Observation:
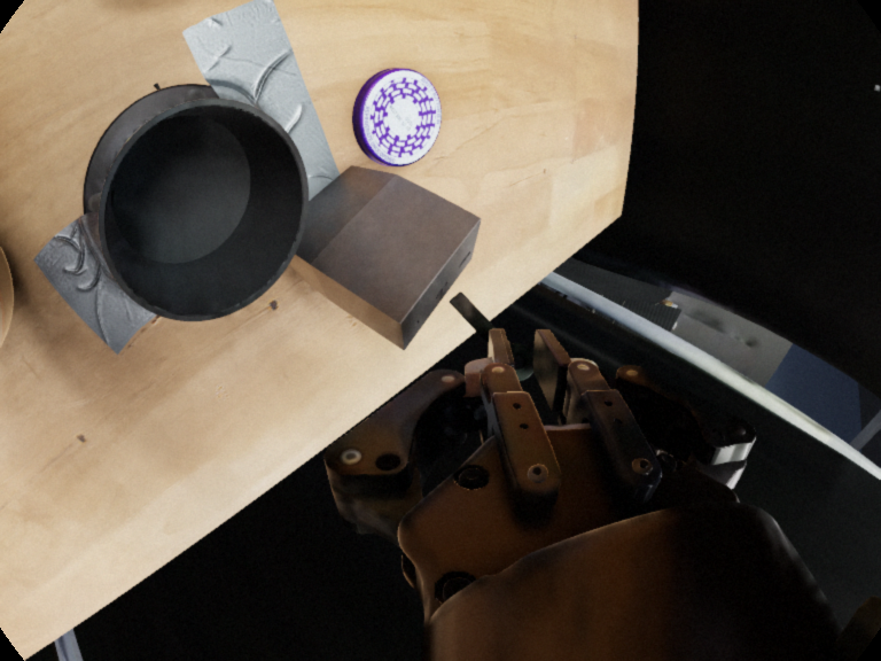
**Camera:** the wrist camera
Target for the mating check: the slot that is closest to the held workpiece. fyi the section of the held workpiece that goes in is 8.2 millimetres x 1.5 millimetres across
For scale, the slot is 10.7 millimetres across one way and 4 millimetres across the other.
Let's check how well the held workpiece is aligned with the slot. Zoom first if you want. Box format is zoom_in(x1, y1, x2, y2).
zoom_in(410, 260, 530, 380)
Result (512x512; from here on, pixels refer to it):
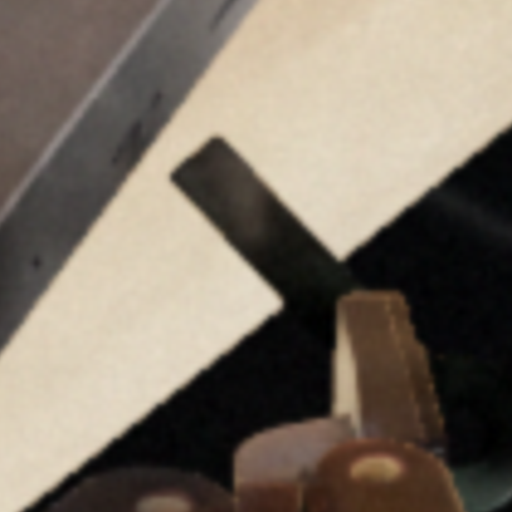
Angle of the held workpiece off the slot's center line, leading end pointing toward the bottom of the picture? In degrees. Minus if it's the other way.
-14
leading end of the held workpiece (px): [191, 153]
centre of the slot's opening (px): [138, 125]
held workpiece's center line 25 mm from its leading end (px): [340, 310]
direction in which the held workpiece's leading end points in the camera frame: [-0.68, -0.72, 0.11]
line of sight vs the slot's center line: 78 degrees
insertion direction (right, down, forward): [-0.83, -0.53, 0.15]
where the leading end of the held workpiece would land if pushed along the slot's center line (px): [138, 120]
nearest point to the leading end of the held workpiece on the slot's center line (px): [190, 157]
